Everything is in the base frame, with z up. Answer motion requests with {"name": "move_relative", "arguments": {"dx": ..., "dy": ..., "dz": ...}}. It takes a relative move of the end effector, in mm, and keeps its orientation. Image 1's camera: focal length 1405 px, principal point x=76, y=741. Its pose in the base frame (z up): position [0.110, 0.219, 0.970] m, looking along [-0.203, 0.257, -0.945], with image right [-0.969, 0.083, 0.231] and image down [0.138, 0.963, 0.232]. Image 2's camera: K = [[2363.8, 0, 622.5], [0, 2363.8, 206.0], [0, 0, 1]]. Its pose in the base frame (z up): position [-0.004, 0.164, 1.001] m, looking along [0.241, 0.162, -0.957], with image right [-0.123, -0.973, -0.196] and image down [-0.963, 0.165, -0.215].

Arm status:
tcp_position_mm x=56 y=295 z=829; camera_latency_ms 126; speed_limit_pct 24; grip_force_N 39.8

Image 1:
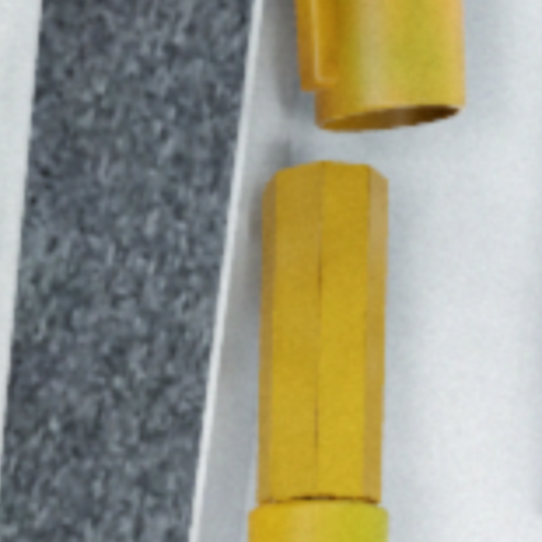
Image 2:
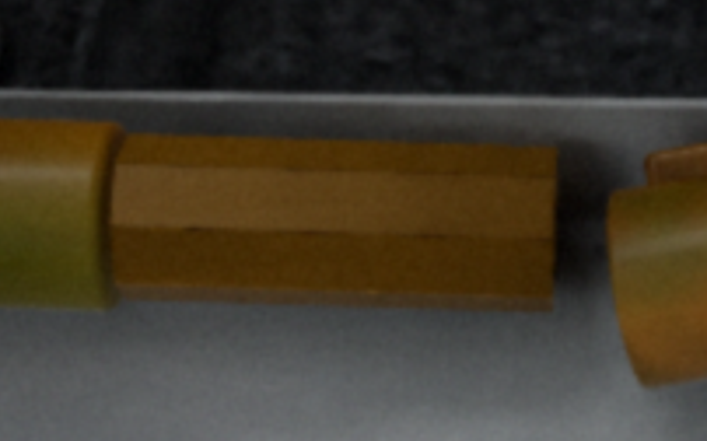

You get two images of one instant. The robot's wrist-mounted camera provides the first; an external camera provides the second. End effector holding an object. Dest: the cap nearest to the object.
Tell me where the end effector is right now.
x=56 y=295 z=829
